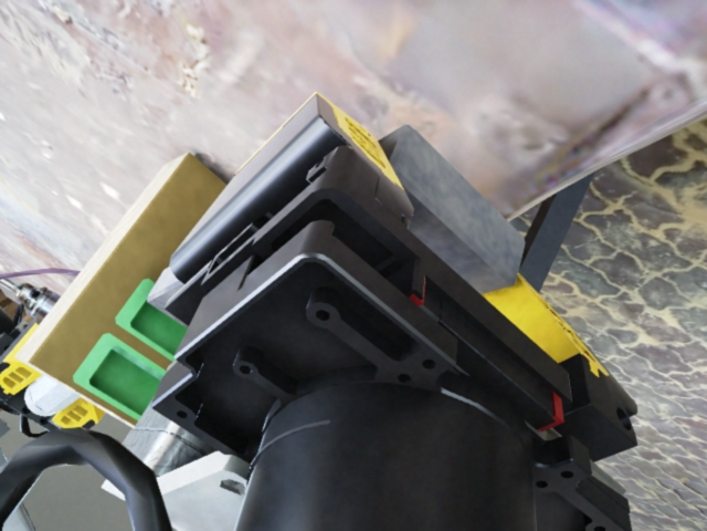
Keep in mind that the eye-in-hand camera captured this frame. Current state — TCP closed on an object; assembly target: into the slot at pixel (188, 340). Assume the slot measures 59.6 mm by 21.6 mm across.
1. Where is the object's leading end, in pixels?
(202, 317)
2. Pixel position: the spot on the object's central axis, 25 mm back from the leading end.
(226, 307)
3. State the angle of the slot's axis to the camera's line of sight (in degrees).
21
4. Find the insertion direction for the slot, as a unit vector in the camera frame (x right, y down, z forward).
[-0.58, 0.06, 0.81]
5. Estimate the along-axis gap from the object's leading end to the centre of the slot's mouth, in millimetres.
11.4
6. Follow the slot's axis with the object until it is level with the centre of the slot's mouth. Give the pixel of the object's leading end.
(193, 317)
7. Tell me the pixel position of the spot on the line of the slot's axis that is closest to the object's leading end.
(197, 340)
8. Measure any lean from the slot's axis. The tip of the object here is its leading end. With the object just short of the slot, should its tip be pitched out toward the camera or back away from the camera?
Back away from the camera
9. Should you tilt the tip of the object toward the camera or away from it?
away
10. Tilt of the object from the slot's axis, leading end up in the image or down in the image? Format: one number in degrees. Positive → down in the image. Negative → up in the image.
+11
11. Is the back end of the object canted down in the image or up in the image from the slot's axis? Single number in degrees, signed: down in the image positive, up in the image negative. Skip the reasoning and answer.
-11
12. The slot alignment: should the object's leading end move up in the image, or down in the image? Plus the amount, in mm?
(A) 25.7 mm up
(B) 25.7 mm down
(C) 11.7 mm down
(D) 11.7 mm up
C
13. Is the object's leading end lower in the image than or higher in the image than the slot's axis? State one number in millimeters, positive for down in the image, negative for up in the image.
-11.7
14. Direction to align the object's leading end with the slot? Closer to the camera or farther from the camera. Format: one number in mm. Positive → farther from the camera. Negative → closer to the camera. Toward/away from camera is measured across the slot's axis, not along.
-1.7
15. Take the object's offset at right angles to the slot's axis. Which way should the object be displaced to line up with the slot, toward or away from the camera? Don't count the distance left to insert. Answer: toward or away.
toward
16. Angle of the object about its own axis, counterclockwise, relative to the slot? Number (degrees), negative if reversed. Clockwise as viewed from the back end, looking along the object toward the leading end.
+1
